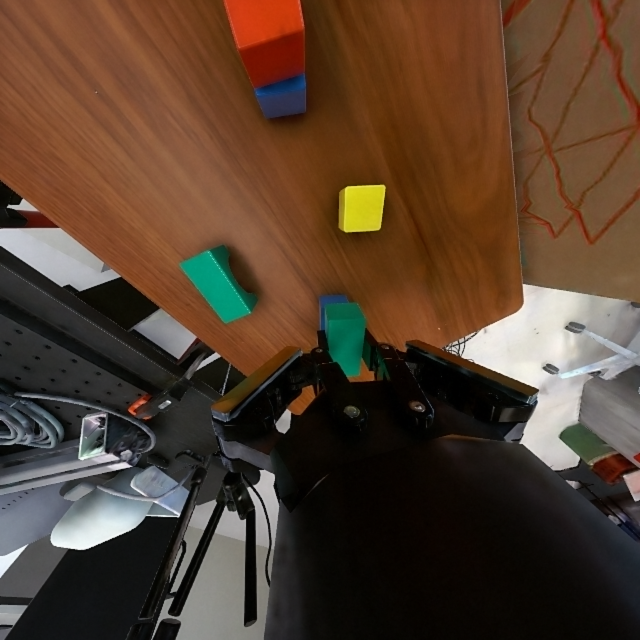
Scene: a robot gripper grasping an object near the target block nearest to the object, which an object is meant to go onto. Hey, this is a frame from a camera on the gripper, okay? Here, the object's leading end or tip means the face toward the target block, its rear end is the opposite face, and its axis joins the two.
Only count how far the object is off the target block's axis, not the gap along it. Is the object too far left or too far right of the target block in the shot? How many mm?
Right, 4.9 mm

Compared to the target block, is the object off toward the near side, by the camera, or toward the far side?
Toward the near side, 8.0 mm.

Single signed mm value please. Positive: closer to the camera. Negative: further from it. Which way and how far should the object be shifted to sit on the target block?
-8.0

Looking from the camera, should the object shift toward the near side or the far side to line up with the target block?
Far side
